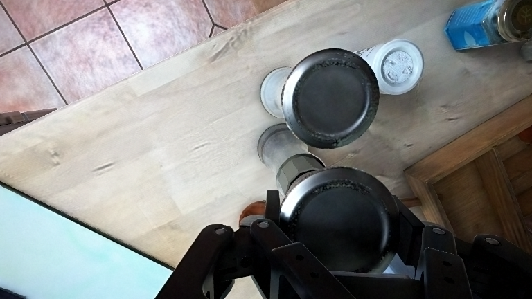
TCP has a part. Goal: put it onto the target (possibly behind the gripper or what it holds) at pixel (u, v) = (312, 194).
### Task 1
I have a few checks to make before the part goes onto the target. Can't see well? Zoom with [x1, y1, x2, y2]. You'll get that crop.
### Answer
[230, 119, 410, 299]
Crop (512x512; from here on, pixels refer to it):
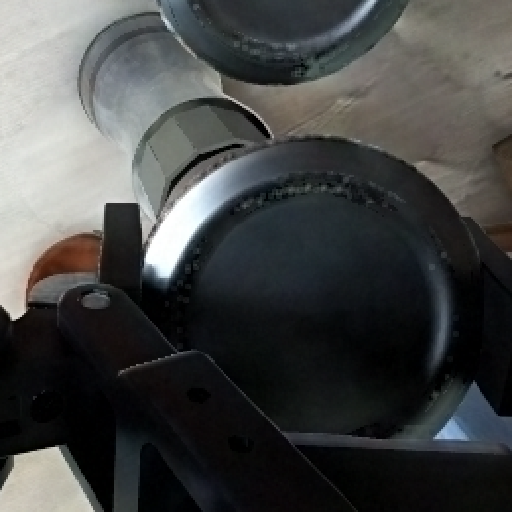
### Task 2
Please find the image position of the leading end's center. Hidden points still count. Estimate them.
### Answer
(251, 241)
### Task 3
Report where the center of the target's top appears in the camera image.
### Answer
(234, 213)
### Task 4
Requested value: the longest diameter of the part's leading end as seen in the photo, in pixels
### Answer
193 px
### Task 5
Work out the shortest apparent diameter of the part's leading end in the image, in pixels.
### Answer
188 px
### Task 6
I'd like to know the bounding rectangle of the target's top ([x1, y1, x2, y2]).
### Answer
[158, 140, 308, 283]
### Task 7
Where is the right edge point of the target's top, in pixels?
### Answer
(310, 210)
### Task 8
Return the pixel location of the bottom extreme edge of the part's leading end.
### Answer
(251, 337)
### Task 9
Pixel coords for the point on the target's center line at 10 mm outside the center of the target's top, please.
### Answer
(243, 227)
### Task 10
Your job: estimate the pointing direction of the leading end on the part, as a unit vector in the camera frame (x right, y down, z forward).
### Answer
[0.01, -0.03, 1.00]
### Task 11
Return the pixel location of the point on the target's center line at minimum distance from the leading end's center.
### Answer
(251, 239)
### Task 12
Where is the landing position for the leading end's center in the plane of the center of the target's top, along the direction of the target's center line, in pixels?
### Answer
(234, 215)
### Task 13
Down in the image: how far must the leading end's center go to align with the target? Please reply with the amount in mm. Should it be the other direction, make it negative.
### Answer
-0.7
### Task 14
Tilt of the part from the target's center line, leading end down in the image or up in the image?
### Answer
Down
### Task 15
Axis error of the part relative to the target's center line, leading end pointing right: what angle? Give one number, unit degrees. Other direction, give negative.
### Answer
6
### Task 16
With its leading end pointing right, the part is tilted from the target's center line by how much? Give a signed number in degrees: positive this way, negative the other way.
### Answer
6
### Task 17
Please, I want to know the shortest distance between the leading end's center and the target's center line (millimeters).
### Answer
0.7 mm
